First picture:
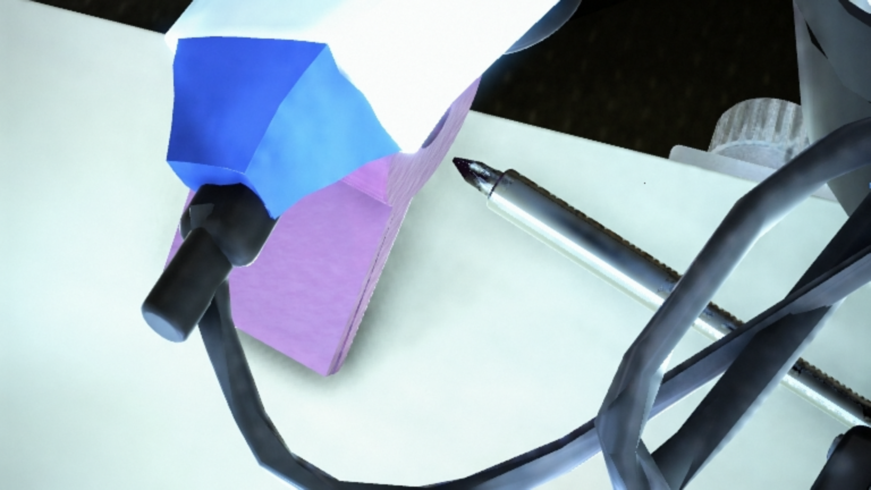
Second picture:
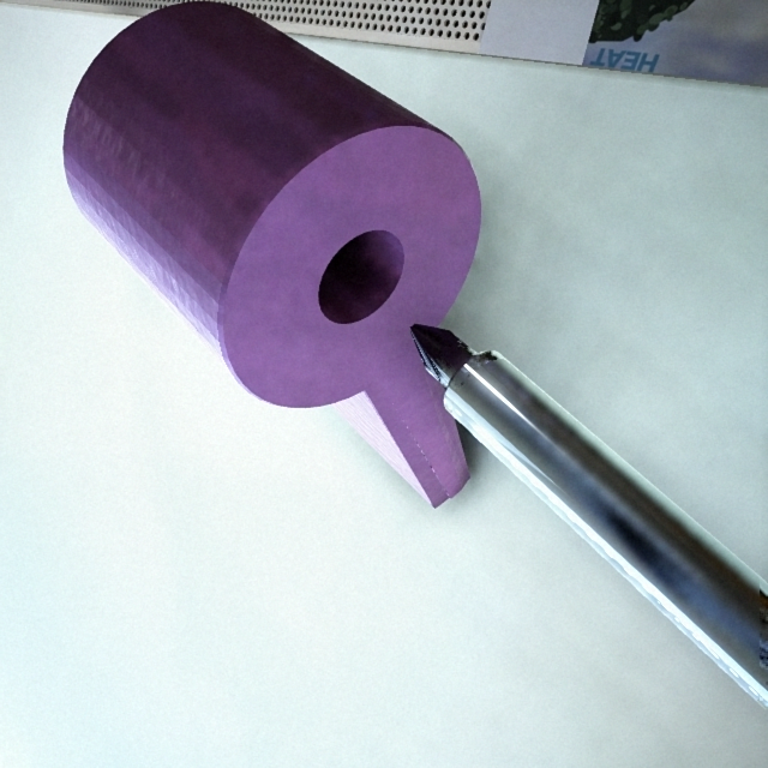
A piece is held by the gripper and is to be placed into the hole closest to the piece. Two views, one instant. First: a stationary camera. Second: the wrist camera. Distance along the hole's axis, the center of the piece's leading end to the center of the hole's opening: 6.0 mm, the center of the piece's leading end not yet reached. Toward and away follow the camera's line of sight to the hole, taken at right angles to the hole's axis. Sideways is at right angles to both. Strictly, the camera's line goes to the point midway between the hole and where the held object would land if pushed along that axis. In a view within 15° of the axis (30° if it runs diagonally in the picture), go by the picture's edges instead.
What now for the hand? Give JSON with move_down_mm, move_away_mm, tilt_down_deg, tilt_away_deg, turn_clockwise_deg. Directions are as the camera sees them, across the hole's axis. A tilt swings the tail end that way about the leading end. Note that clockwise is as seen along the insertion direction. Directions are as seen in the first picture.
{"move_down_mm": -5.8, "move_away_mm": -3.5, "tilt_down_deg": -5, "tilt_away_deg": -1, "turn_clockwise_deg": 0}

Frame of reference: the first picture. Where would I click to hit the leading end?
[453, 158]

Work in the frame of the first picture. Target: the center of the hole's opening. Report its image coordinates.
[437, 118]

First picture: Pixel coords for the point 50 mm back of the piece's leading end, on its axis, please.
[659, 288]

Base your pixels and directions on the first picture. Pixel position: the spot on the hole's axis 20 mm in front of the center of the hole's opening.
[522, 162]

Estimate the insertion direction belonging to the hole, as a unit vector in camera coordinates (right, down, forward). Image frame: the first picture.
[-0.86, -0.45, 0.24]

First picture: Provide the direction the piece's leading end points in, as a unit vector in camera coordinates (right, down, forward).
[-0.82, -0.53, 0.22]

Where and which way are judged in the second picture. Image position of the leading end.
[412, 327]

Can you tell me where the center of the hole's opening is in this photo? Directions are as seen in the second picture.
[362, 278]

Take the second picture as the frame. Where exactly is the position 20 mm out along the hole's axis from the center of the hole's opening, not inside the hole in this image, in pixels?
[467, 364]

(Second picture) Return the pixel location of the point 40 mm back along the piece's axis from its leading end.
[652, 542]

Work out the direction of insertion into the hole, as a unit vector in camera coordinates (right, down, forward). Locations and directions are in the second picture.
[-0.61, -0.56, 0.57]

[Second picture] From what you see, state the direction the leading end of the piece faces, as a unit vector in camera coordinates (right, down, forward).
[-0.62, -0.60, 0.50]

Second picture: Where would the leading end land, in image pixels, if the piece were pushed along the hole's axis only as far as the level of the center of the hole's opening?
[384, 303]

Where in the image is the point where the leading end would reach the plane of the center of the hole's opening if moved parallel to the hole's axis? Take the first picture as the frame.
[428, 146]

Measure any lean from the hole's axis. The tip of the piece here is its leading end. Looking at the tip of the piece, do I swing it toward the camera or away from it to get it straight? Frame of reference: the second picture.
Away
